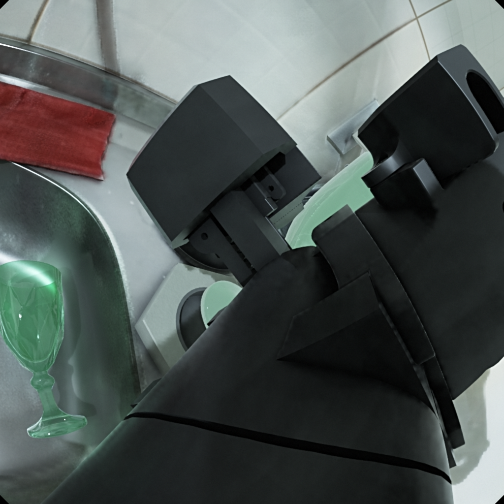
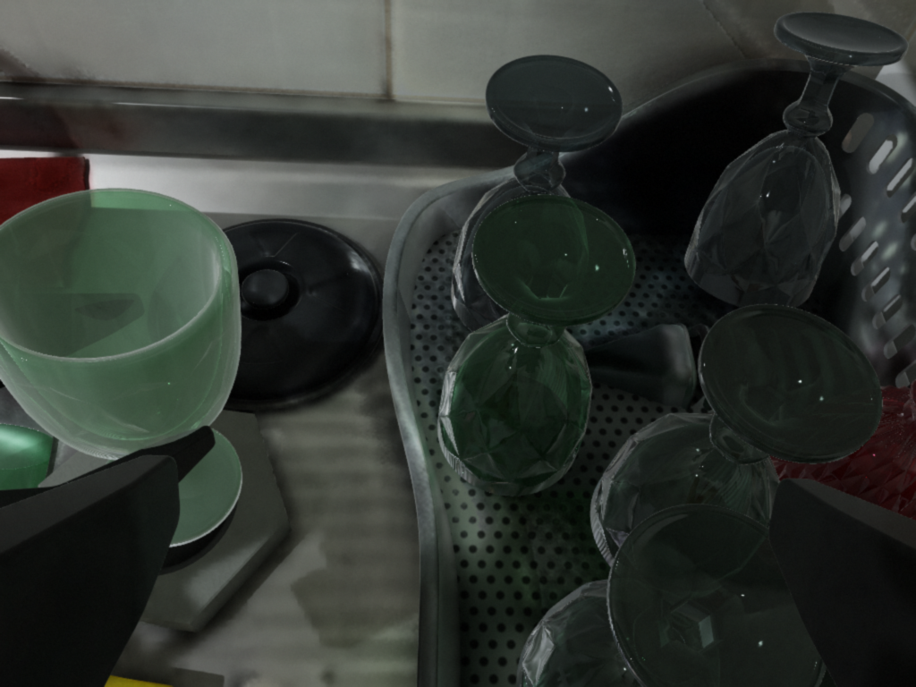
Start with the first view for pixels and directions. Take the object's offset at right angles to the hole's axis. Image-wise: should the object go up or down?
Down

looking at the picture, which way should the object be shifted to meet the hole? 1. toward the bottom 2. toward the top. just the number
1

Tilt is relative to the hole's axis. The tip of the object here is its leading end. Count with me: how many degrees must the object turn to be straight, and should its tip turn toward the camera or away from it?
6 degrees, away from the camera.

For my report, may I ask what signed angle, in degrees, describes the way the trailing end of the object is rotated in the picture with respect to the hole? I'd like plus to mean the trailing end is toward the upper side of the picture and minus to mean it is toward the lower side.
+3°

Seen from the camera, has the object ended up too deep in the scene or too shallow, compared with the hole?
Too deep

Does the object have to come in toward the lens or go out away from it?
in

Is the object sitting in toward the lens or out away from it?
out
